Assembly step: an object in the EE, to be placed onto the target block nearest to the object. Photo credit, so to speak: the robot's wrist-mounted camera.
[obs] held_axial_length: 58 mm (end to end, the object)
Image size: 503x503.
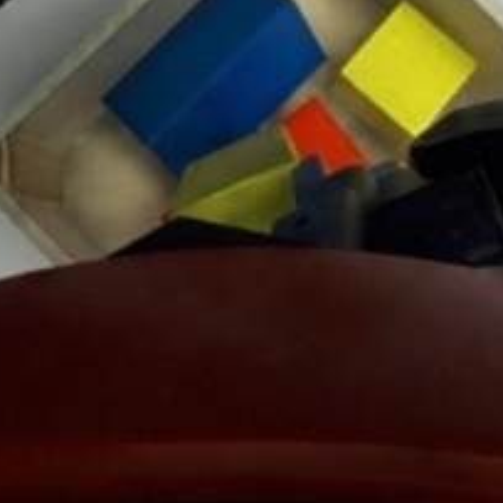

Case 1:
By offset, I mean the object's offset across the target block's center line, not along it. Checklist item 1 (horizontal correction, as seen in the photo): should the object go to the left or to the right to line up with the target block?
Right
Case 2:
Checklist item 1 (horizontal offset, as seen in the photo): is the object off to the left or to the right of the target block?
Left
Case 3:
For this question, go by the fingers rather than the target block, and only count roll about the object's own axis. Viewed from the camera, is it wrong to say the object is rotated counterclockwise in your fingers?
Yes
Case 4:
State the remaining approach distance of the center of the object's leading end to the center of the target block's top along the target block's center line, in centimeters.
Unclear when looking along the axis: probably 0.00 to 2.50 cm. A look from the side would settle it.
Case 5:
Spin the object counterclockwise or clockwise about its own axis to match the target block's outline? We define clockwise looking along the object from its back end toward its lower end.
Counterclockwise
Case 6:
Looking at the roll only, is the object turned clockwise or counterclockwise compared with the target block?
Clockwise
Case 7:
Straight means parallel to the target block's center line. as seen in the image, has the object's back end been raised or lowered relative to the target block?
it's been lowered.
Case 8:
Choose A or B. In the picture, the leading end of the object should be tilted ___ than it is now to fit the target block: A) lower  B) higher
A
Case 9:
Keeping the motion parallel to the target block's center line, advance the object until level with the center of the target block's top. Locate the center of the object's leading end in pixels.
[255, 195]
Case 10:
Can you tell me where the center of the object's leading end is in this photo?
[256, 190]
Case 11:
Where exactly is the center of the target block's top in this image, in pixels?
[267, 194]
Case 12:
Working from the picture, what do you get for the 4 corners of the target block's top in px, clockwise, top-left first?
[158, 217], [314, 94], [376, 171], [219, 296]
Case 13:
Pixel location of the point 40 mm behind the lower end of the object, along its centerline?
[257, 225]
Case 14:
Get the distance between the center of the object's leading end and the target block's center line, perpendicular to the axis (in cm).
0.34 cm
